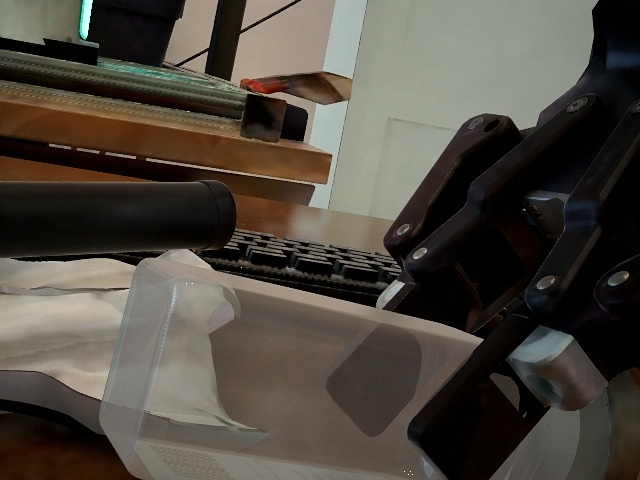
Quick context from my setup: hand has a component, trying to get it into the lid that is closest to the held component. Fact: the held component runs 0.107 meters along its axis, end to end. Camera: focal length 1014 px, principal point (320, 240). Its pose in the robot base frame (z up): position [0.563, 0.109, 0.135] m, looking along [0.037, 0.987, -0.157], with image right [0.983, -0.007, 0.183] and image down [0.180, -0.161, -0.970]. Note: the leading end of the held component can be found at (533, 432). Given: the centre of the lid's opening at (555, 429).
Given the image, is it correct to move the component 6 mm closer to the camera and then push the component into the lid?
Not yet. Swing the component's tail end 6 degrees down in the image and 3 degrees farther from the camera, pivoting on its leading end. Then make that move, and slide it straight in.
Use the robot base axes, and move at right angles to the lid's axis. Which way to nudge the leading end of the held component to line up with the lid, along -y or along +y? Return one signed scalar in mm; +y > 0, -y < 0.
-5
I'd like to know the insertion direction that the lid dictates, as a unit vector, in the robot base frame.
[0.94, 0.34, -0.01]
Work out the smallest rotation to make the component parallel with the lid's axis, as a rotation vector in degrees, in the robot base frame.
[2, -6, -1]
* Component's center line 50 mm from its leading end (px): (363, 401)
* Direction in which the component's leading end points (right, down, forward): [0.89, 0.23, 0.39]
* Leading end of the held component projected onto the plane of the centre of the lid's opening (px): (542, 433)
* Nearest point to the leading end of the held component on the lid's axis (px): (546, 429)
